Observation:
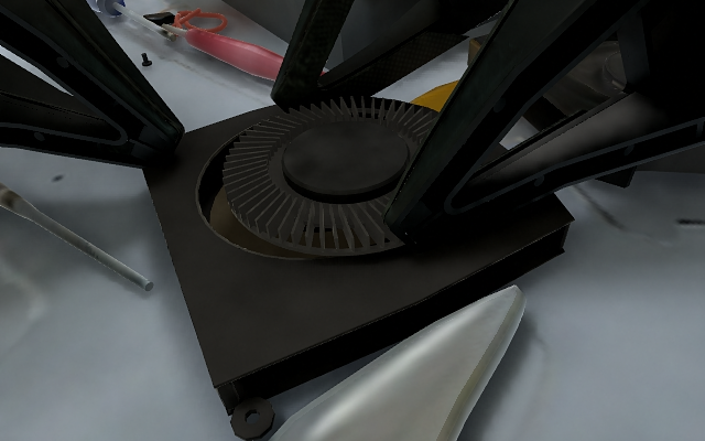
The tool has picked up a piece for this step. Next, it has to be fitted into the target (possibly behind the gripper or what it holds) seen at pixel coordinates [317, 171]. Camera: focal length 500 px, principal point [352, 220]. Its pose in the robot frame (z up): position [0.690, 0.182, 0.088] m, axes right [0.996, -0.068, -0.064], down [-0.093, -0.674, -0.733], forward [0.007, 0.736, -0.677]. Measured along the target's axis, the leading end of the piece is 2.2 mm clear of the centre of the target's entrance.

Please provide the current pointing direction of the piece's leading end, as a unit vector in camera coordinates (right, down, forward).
[0.05, 0.75, 0.66]

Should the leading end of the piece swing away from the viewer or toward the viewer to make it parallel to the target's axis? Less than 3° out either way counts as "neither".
neither

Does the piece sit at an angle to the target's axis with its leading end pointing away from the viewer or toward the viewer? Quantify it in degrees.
1° toward

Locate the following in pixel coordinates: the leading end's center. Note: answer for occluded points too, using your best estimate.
[346, 170]

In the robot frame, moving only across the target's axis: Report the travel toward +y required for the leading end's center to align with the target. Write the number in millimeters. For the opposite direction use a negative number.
3.8

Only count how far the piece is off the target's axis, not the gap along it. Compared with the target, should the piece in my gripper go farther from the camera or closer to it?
It should go farther from the camera.

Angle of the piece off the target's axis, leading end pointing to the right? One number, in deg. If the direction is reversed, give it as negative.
-1

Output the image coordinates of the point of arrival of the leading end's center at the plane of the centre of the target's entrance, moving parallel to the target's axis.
[347, 177]

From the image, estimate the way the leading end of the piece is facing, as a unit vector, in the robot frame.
[-0.01, -0.02, -1.00]

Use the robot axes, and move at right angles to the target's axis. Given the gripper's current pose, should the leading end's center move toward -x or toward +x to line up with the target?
-x

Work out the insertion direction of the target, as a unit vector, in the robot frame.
[0.00, 0.00, -1.00]

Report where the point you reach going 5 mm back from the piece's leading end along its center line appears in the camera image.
[345, 153]

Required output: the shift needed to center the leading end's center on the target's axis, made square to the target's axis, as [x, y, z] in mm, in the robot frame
[-7.4, 3.8, 0.0]

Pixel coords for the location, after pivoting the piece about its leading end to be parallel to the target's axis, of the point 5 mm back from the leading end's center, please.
[345, 153]
